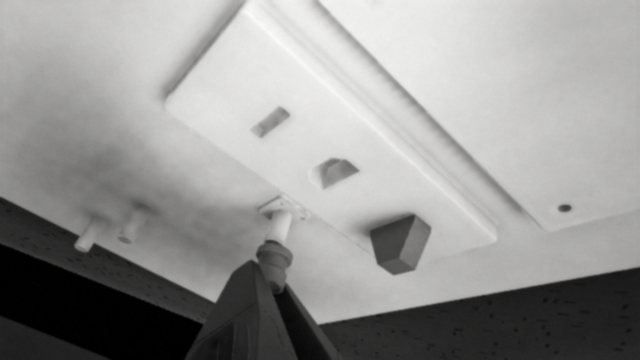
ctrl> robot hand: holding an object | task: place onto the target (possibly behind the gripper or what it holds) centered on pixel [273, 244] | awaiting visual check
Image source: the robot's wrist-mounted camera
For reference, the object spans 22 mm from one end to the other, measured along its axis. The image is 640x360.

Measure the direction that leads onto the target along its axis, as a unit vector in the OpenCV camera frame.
[0.21, -0.76, 0.62]
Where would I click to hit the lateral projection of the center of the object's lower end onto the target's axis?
(270, 253)
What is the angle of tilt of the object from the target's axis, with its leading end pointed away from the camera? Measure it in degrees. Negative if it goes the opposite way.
+1
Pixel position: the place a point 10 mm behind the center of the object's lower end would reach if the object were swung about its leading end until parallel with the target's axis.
(268, 274)
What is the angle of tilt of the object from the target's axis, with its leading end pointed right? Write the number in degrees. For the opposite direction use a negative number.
-1
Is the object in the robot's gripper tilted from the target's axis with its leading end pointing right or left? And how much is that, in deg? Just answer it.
1° left
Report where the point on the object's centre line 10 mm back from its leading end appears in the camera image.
(269, 274)
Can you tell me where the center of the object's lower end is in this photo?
(275, 252)
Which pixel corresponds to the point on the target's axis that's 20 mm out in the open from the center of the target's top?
(258, 289)
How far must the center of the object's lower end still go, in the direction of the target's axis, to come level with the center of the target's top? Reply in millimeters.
4.0 mm
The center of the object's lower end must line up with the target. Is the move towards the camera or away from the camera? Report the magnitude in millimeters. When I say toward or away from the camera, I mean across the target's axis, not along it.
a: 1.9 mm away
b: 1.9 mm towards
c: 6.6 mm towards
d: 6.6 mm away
a
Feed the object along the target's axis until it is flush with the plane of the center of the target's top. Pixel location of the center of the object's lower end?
(278, 244)
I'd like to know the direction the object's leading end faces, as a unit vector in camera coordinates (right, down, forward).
[0.18, -0.75, 0.63]
